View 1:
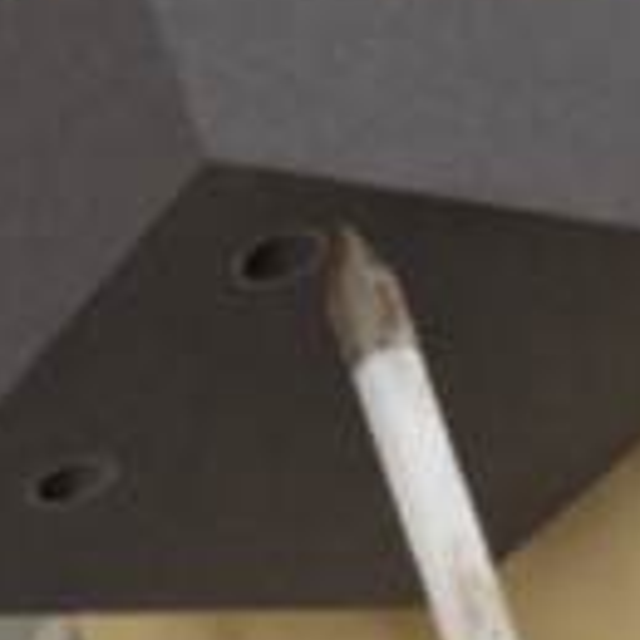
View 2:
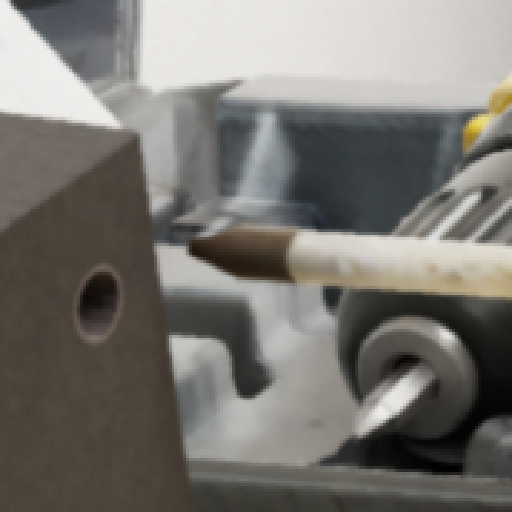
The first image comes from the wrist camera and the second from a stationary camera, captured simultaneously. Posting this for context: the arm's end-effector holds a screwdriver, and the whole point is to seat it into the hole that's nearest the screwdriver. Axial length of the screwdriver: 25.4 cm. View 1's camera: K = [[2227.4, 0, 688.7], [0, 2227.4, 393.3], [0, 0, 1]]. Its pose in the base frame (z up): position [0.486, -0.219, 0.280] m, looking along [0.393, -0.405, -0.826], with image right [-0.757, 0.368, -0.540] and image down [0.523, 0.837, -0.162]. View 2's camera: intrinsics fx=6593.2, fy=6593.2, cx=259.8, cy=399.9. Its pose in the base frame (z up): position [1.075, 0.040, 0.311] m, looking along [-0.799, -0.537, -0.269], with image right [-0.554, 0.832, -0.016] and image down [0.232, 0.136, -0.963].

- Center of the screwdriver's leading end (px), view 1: (340, 232)
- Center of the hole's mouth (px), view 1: (280, 257)
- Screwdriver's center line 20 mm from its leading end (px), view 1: (418, 443)
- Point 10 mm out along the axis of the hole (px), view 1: (317, 360)
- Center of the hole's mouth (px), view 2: (98, 303)
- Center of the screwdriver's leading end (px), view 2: (190, 248)
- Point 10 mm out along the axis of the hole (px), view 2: (185, 317)
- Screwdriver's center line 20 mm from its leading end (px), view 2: (368, 258)
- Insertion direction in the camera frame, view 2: [-0.83, -0.14, 0.54]
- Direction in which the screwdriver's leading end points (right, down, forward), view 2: [-0.85, -0.06, 0.53]
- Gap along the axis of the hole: 4.7 mm
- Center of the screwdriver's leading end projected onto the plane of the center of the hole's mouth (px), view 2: (150, 242)
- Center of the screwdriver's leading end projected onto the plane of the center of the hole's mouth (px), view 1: (322, 183)
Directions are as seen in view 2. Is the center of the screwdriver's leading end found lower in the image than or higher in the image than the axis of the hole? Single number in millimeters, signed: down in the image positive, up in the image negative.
-6.6
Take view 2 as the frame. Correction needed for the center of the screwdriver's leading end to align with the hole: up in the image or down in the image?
Down
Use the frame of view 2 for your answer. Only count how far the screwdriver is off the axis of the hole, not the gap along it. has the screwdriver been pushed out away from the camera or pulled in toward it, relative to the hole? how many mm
pushed out away from the camera, 7.3 mm
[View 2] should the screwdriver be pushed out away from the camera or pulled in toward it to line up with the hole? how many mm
pulled in toward the camera, 7.3 mm
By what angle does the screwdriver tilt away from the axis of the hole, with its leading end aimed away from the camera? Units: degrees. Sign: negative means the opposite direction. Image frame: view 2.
-1
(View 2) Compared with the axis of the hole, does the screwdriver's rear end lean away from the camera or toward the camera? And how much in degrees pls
1° away
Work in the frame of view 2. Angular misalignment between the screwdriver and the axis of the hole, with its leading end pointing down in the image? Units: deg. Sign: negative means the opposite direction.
4
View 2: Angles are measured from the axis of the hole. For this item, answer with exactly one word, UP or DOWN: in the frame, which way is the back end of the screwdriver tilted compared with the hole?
UP
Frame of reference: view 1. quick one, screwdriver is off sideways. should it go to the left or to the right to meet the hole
to the left
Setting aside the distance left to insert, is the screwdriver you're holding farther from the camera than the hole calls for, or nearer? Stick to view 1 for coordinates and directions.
Nearer
